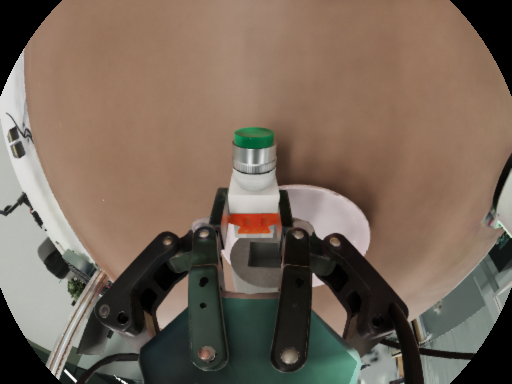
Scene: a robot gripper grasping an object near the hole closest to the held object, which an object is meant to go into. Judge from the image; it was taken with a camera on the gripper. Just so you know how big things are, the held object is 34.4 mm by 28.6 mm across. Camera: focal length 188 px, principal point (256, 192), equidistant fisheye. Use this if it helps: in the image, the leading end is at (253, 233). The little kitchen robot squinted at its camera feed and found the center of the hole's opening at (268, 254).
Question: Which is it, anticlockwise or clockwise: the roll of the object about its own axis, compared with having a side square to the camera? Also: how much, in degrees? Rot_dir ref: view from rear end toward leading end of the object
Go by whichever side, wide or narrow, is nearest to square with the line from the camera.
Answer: anticlockwise, 1°
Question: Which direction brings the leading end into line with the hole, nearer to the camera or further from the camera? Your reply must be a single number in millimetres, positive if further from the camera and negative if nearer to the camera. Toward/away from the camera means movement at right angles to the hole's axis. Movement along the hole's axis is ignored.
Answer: +1.3
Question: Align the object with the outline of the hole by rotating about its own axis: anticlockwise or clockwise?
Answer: clockwise
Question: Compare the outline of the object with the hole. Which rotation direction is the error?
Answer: Counterclockwise
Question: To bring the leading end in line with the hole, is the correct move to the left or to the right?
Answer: right
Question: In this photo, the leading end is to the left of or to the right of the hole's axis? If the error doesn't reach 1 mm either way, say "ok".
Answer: left
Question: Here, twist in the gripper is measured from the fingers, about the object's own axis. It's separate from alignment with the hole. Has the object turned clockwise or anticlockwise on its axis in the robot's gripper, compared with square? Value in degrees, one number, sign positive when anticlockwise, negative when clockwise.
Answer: +1
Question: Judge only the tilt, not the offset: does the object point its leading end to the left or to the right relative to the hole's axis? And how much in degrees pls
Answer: 0°
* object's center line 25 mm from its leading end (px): (254, 209)
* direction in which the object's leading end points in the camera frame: [-0.01, 0.83, 0.56]
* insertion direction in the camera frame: [-0.01, 0.84, 0.55]
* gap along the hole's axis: 28.9 mm
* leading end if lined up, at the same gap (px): (270, 233)
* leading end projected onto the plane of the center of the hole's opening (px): (253, 254)
